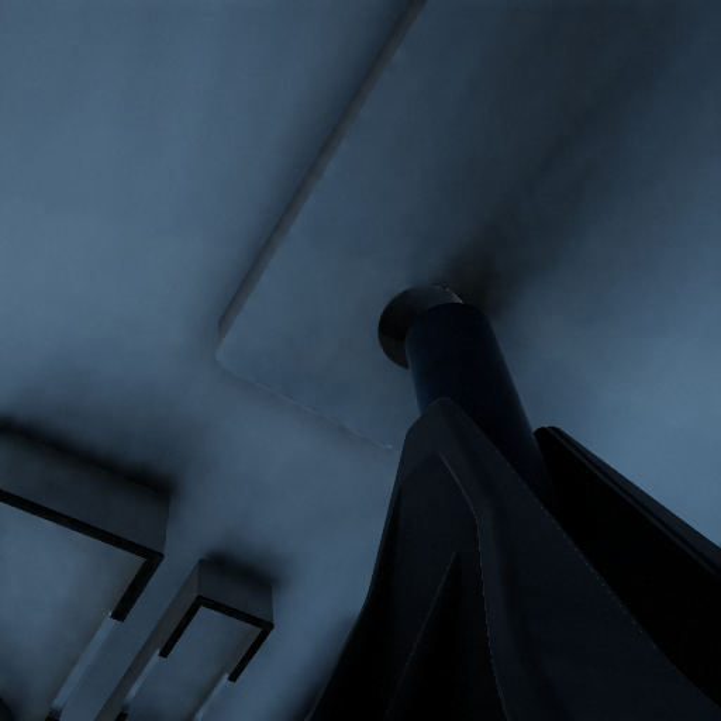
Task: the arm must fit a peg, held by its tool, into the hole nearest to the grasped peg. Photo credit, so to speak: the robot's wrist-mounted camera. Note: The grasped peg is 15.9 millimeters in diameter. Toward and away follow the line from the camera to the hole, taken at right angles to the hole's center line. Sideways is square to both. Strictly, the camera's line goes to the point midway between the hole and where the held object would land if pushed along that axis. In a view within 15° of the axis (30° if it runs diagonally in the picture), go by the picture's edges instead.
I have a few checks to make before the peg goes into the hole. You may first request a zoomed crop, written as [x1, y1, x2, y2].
[370, 260, 580, 470]
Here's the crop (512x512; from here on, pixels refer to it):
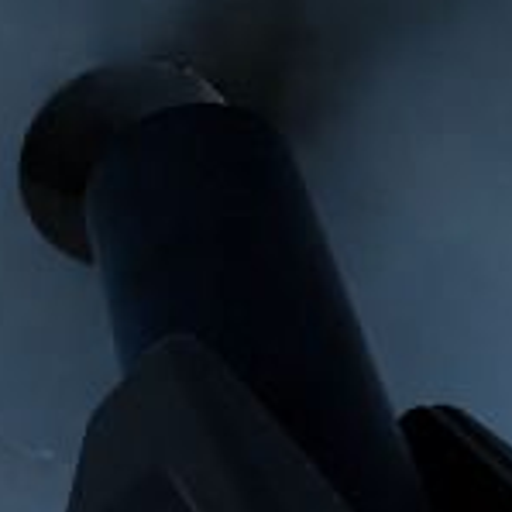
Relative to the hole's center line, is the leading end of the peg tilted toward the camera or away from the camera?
toward
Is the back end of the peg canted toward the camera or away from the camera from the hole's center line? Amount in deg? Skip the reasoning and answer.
away, 7 deg
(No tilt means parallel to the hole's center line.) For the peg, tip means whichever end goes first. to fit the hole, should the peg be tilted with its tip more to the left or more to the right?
left
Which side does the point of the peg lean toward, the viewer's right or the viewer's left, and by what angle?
The viewer's right, 7°
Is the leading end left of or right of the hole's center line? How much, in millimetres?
right, 3.0 mm
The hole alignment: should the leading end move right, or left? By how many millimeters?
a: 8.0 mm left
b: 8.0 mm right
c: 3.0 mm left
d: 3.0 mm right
c
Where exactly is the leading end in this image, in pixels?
(191,193)
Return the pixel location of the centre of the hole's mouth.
(130,166)
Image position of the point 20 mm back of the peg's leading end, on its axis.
(241,360)
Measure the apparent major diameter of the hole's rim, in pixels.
223 px
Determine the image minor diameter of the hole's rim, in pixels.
200 px
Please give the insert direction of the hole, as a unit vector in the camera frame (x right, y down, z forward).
[-0.13, -0.42, 0.90]
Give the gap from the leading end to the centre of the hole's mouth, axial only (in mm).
8.2 mm
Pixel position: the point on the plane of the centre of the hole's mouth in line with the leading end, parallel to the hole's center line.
(167,150)
